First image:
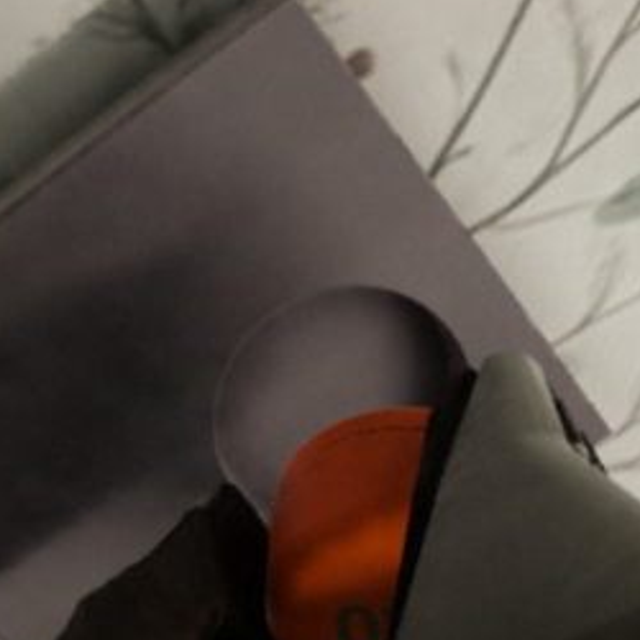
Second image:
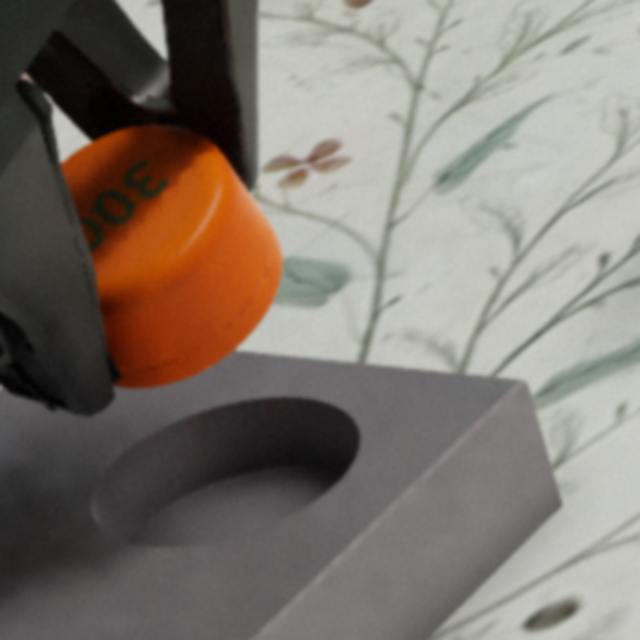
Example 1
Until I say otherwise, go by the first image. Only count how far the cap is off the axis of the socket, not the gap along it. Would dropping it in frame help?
No

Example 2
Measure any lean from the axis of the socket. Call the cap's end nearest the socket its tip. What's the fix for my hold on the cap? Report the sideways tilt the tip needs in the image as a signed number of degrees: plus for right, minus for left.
-14°

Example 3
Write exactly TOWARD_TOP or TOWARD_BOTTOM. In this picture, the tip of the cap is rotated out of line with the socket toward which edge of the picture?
TOWARD_TOP

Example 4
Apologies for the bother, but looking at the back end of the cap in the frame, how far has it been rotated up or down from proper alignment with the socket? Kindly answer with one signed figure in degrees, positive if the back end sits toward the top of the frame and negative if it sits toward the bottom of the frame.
-16°
